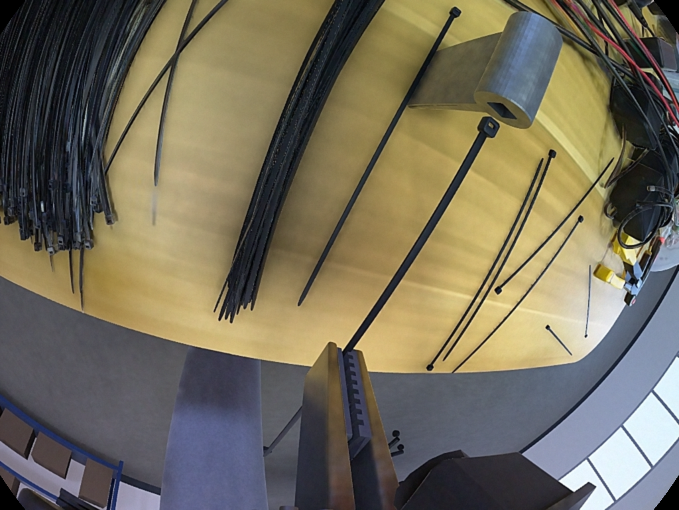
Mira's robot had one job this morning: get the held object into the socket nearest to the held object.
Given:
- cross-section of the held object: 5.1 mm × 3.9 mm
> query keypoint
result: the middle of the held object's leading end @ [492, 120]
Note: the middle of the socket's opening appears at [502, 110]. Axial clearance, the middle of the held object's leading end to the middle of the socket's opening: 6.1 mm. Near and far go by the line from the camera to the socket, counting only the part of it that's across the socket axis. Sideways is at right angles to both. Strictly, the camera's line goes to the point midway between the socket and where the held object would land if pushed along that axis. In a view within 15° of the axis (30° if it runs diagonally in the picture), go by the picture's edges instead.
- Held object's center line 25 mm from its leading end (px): [454, 188]
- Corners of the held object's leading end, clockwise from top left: [482, 115], [490, 115], [501, 125], [494, 124]
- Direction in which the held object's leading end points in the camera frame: [0.46, -0.82, -0.34]
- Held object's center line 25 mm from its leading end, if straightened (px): [456, 190]
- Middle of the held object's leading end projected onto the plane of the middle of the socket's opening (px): [499, 104]
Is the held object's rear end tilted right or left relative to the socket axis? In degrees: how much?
2 deg left
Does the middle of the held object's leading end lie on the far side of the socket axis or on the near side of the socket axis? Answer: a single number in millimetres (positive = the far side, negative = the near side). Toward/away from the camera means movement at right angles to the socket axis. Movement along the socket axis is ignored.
-4
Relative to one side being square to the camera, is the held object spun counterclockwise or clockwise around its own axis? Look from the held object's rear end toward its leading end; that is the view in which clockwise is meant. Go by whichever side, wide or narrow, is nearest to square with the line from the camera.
Clockwise
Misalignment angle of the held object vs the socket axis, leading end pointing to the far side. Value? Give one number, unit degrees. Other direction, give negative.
0
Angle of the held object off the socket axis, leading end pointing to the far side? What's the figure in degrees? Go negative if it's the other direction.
0
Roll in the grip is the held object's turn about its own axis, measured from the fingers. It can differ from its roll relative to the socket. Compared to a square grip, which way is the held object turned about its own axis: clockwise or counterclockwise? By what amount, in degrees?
Unclear from this view: probably between 17 deg clockwise and 11 deg counterclockwise. I'd look again from closer, or from another side.
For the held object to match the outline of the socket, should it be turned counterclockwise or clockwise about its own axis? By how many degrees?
Can't tell exactly from this view: probably between 22 deg clockwise and 6 deg counterclockwise. A closer look or another angle would help.
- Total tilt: 2 deg
